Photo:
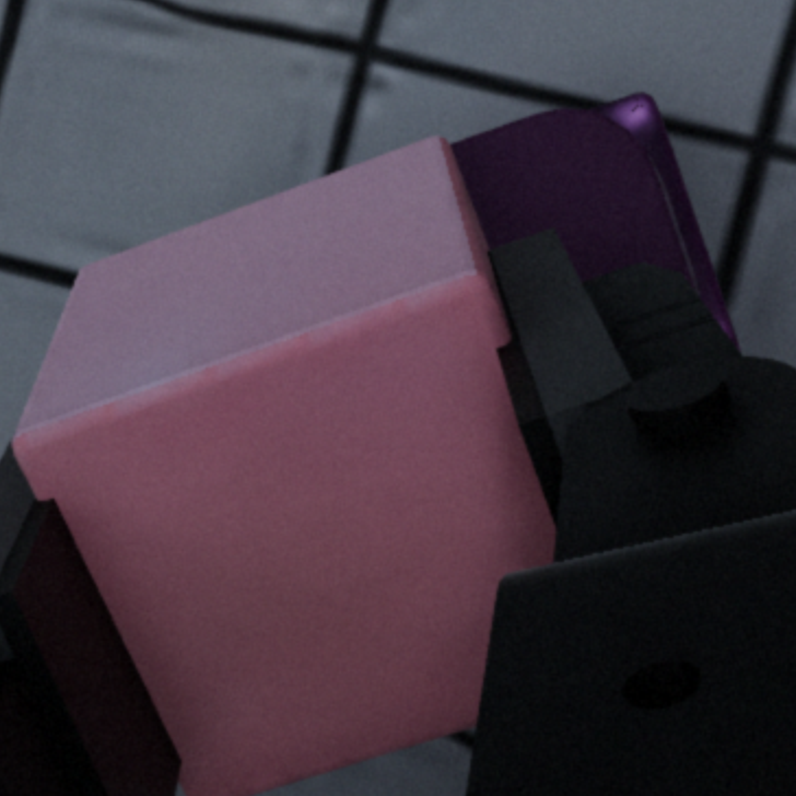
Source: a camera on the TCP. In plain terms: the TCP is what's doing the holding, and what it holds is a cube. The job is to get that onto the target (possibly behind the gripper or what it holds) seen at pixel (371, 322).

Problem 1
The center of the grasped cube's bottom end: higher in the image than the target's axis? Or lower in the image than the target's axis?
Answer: Lower
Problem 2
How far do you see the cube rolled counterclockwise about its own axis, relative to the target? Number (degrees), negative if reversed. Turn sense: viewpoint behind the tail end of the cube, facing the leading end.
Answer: +1
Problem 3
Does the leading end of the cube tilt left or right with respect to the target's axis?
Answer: Left
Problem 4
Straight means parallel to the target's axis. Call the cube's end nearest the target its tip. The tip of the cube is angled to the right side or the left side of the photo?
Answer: It is angled to the left side.
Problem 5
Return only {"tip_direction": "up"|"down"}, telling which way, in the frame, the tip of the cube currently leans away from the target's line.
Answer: {"tip_direction": "up"}
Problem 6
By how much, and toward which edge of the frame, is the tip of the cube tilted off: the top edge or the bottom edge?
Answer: 21° toward the top edge
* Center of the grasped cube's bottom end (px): (325, 363)
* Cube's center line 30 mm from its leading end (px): (328, 544)
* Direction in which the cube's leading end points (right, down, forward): [0.03, -0.35, 0.94]
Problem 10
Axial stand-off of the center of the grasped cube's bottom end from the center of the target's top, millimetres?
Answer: Can't tell exactly from nearly end-on: roughly 15 to 31 mm. A look from the side would settle it.
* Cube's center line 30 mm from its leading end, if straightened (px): (213, 385)
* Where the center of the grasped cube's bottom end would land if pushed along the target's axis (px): (373, 354)
